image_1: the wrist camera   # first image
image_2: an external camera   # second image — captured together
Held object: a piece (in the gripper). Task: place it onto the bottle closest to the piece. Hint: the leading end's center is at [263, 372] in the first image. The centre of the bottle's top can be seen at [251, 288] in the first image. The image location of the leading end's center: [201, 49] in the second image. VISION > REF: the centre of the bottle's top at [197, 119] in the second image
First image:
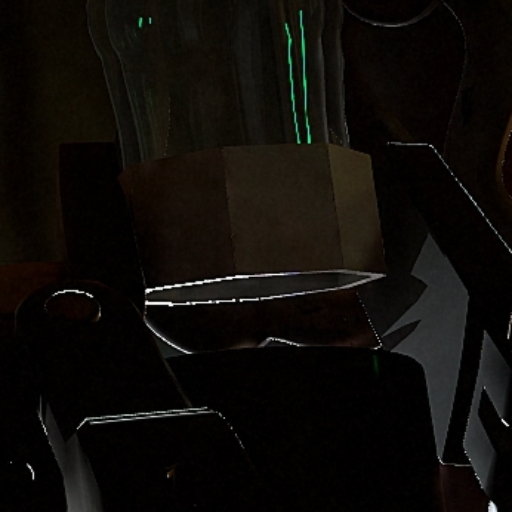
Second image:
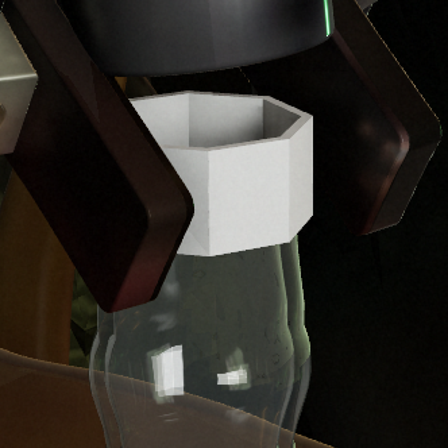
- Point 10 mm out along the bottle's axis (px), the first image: [261, 378]
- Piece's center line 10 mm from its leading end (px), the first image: [271, 464]
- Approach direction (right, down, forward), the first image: [-0.07, -0.96, 0.26]
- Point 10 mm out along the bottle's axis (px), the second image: [196, 44]
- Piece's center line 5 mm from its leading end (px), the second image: [197, 11]
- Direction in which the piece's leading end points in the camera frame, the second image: [0.12, 0.96, 0.26]
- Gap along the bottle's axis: 9.4 mm
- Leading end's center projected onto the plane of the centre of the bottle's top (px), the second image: [202, 119]
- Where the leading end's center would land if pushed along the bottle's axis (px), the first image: [253, 289]

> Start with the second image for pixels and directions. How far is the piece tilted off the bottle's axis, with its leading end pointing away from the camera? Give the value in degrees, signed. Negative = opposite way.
-4.0

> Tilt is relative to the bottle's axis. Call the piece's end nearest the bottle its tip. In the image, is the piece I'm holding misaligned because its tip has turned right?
Yes

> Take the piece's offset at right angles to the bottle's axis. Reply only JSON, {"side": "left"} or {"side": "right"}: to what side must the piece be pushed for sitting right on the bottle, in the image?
{"side": "left"}

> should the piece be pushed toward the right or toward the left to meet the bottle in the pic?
toward the left
